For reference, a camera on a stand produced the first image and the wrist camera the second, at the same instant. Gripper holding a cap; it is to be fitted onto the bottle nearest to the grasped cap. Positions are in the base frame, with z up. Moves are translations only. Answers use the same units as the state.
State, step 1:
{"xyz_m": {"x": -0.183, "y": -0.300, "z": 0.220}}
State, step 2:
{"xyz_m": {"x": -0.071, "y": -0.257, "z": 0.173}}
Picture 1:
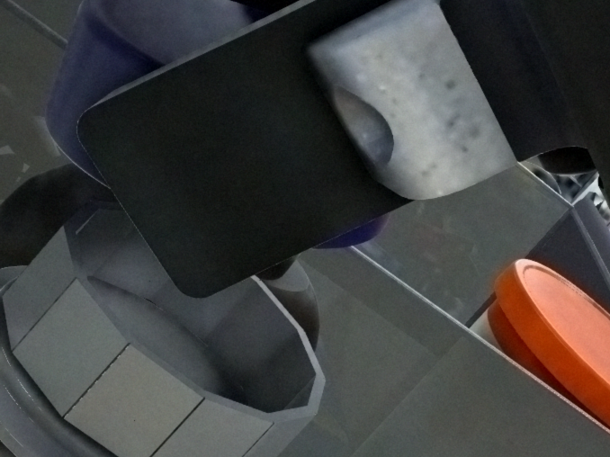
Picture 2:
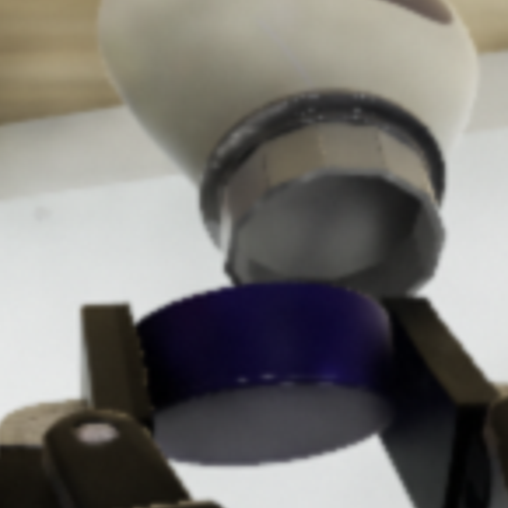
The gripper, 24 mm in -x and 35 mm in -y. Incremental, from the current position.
{"x": -0.024, "y": -0.035, "z": 0.000}
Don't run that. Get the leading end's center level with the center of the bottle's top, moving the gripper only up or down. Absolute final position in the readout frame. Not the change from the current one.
{"x": -0.071, "y": -0.257, "z": 0.162}
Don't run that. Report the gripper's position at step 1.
{"x": -0.183, "y": -0.300, "z": 0.220}
